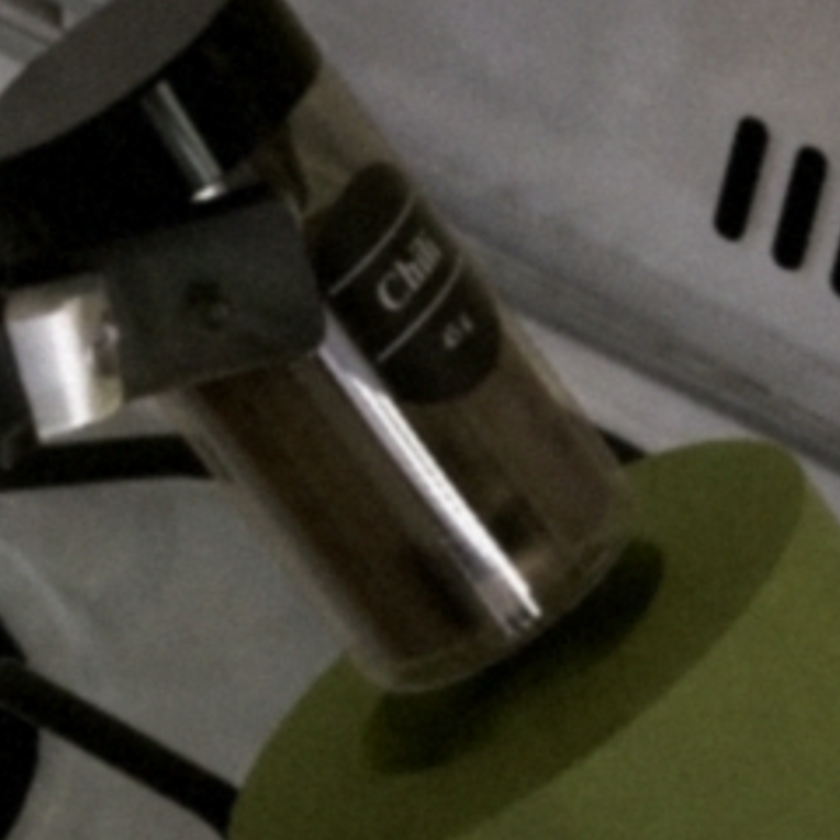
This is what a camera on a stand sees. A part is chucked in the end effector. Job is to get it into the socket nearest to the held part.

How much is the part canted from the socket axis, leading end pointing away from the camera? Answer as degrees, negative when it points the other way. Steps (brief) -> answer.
If it were straight, the part would be seen about 71° from end-on
It's seen about 70° from end-on
Its tail end leans 71 - 70 = 1° nearer to the camera, so its leading end points further from the camera
So: 1
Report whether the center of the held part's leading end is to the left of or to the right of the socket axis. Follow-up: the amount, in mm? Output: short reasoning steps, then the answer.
Leading end at (508,592), socket at (510,655)
Gap along the axis ≈ 10.5 mm
Pushed straight in, it lands at (552,653)
Its miss has a component of 35.0 px to the right
Scale that way ≈ 7.55 px/mm
Offset = 35.0 / 7.55 = 4.6 mm
So: Right, 4.6 mm
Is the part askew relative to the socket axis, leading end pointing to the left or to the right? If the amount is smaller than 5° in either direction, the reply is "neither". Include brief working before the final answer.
Leading end at (508,592)
50 mm back along its center line: (293,299)
If it were straight, that would be at (294,298)
The difference has a component of 2.4 px to the left
At about 7.72 px/mm, that's 2.4 / 7.72 = 0.3 mm
Its tail end leans asin(0.3 / 50) = 0° that way
So: neither
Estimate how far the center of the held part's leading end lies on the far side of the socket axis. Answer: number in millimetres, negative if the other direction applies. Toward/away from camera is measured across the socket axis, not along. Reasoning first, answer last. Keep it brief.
Leading end at (508,592), socket at (510,655)
Gap along the axis ≈ 10.5 mm
Pushed straight in, it lands at (552,653)
Its miss has a component of 22.8 px nearer to the camera
Scale that way ≈ 2.58 px/mm
Offset = 22.8 / 2.58 = 8.8 mm
So: -8.8
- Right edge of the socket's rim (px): (659,548)
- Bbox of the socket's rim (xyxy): [359, 538, 664, 775]
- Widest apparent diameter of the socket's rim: 366 px
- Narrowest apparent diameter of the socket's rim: 124 px
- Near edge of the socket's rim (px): (547,707)
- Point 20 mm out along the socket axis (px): (427,540)
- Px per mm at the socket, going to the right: 7.5
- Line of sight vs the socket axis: 70°
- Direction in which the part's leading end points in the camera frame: [0.57, 0.76, 0.32]
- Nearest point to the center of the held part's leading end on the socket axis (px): (466,595)
